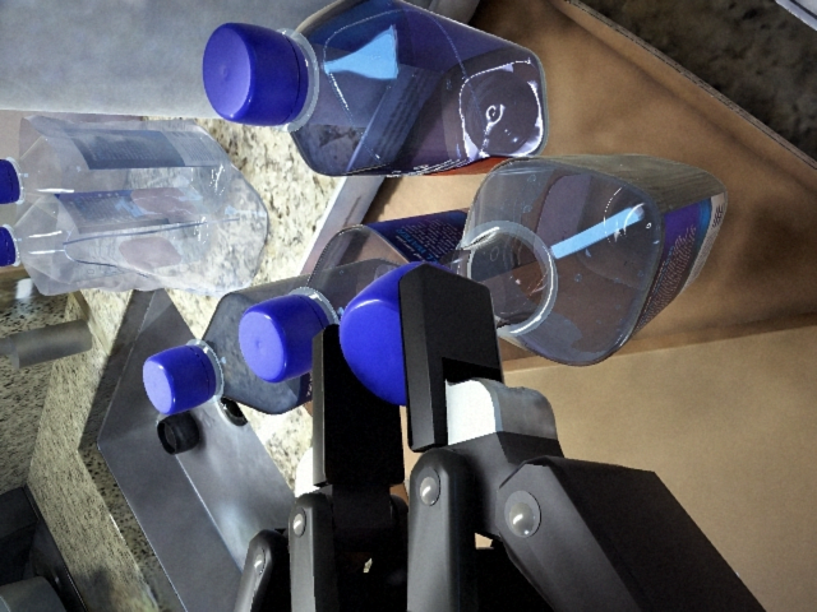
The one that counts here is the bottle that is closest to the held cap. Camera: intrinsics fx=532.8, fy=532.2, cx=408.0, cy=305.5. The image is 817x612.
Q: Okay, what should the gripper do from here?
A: Tilt the held cap's rear end 12° up in the image, pivoting on its leading end. Move the held cap 1.9 mm up in the image and 6.0 mm closer to the camera. Then slide it straight on.
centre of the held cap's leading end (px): (434, 313)
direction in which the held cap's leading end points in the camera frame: [0.53, -0.42, 0.74]
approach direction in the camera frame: [0.61, -0.22, 0.76]
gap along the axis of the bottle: 7.2 mm
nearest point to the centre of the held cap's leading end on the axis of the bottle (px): (449, 299)
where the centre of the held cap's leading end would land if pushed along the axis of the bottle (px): (450, 307)
